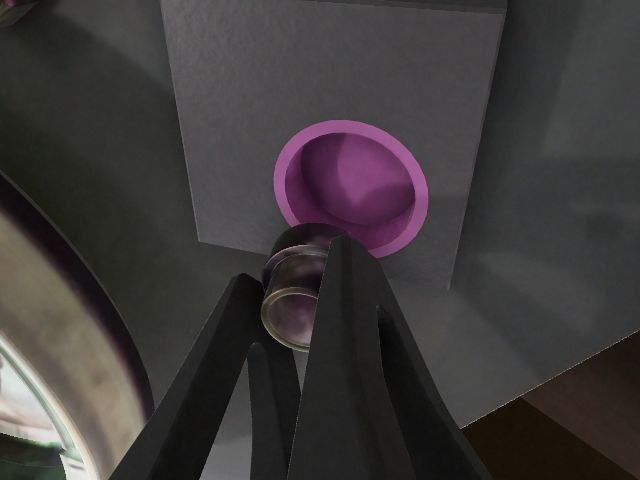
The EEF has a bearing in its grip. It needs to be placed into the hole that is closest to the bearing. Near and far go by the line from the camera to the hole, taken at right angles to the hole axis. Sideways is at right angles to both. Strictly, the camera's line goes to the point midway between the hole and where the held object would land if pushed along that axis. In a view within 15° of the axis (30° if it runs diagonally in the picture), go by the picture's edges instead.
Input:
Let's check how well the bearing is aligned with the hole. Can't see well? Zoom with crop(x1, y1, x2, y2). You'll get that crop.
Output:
crop(190, 120, 550, 480)
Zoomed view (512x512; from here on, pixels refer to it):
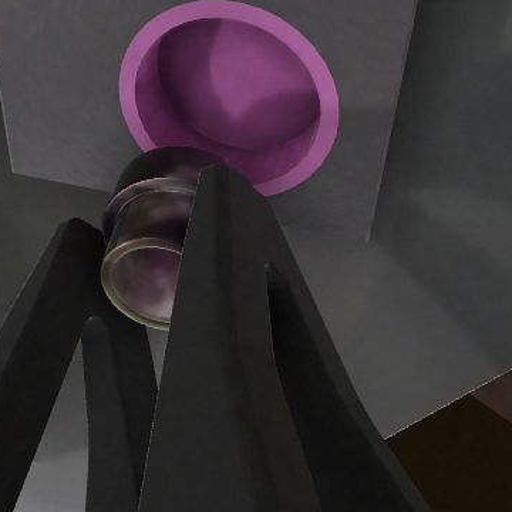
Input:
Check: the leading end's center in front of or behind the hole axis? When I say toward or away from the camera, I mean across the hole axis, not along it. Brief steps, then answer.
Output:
Leading end at (187, 206), hole at (224, 107)
Gap along the axis ≈ 5.4 mm
Pushed straight in, it lands at (197, 187)
Its miss has a component of 83.6 px away from the viewer
Scale that way ≈ 4.92 px/mm
Offset = 83.6 / 4.92 = 17.0 mm
Answer: Behind
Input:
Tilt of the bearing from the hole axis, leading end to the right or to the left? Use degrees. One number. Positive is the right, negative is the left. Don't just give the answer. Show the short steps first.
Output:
Leading end at (187, 206)
10 mm back along its center line: (174, 245)
If it were straight, that would be at (169, 245)
The difference has a component of 5.0 px to the right
At about 6.5 px/mm, that's 5.0 / 6.5 = 0.8 mm
Its tail end leans asin(0.8 / 10) = 5° that way, so its leading end points to the left
Answer: -5
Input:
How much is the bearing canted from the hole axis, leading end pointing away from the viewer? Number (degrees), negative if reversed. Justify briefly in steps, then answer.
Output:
If it were straight, the bearing would be seen about 41° from end-on
It's seen about 40° from end-on
Its tail end leans 41 - 40 = 1° toward the viewer, so its leading end points away from the viewer
Answer: +1
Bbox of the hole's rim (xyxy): [134, 18, 320, 185]
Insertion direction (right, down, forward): [0.29, -0.56, 0.78]
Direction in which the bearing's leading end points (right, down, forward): [0.21, -0.57, 0.80]
